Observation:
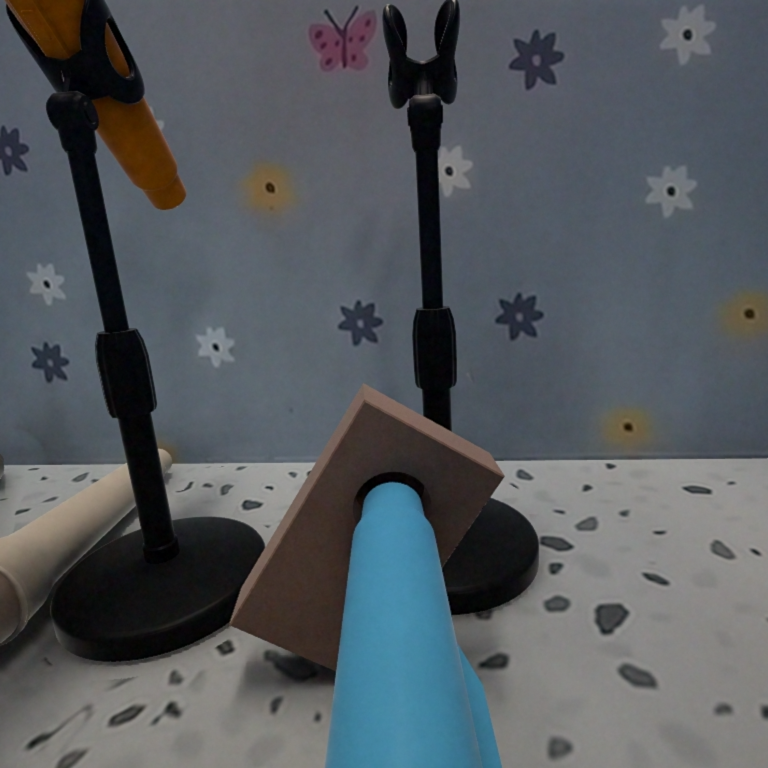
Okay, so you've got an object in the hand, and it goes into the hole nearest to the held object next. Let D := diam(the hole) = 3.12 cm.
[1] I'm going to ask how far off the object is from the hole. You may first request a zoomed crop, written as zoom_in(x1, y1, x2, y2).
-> zoom_in(210, 408, 570, 768)
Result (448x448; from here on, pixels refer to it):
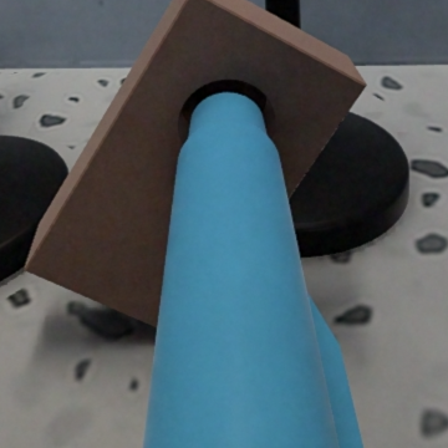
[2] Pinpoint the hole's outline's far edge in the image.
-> [233, 167]
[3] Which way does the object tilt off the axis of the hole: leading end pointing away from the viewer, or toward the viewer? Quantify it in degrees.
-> toward, 5 degrees
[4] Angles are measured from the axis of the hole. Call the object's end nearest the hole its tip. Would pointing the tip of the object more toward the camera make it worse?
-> Yes
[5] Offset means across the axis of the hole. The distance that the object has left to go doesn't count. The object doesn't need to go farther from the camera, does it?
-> Yes, it does.
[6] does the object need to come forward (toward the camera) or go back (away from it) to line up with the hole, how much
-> back, 2 mm
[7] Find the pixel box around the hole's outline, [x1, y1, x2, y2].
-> [177, 79, 275, 168]
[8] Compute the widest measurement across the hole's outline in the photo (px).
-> 98 px
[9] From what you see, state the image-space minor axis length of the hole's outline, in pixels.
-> 88 px
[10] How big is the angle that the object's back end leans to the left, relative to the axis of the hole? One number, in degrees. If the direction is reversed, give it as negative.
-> +4
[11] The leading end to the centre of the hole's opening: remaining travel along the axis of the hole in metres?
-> 0.001 m
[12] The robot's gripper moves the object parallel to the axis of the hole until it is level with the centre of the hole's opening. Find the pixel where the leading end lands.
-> [226, 119]
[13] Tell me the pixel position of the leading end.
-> [226, 121]
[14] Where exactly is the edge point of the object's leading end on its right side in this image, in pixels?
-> [262, 117]
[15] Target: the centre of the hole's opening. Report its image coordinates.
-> [227, 124]
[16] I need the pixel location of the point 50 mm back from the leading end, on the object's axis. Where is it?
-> [232, 239]
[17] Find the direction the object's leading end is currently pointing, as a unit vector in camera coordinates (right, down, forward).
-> [-0.01, -0.34, 0.94]
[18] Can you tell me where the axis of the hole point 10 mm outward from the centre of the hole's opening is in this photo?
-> [229, 140]
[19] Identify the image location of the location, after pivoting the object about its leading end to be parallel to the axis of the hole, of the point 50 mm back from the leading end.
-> [242, 223]
